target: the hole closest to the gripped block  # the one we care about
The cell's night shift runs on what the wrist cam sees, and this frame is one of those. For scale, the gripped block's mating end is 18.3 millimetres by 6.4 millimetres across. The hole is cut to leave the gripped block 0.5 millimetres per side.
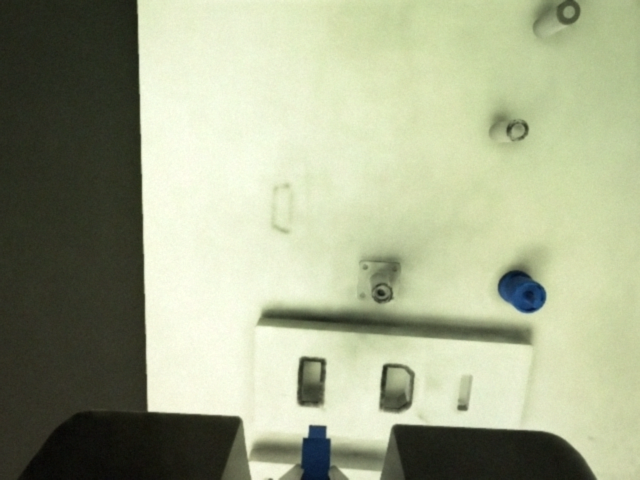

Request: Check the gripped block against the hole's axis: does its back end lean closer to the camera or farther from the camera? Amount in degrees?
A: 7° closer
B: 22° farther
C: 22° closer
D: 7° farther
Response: A

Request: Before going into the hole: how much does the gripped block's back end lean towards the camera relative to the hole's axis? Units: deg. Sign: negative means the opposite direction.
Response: 7

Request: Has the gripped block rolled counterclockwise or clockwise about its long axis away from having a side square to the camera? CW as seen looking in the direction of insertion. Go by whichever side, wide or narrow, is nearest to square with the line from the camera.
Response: Counterclockwise

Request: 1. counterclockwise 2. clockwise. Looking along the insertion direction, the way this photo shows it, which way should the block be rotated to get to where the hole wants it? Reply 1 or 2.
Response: 2

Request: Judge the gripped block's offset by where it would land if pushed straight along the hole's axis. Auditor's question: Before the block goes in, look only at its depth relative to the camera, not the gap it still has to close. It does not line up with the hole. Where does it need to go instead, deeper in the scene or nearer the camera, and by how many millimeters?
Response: Nearer the camera, 9.4 mm

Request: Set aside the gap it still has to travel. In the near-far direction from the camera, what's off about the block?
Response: It's too far from the camera.

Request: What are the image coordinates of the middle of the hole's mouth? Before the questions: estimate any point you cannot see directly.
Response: (311, 382)

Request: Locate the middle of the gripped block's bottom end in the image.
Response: (317, 449)

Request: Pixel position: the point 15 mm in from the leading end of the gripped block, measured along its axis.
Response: (315, 474)

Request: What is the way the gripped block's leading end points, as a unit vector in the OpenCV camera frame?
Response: [0.03, -0.09, 1.00]

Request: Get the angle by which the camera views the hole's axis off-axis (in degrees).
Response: 30°

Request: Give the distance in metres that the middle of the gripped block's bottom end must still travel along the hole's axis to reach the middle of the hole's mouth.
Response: 0.0297 m

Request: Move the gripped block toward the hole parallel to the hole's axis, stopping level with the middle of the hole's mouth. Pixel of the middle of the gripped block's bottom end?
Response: (320, 402)

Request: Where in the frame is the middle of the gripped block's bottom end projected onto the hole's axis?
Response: (306, 425)
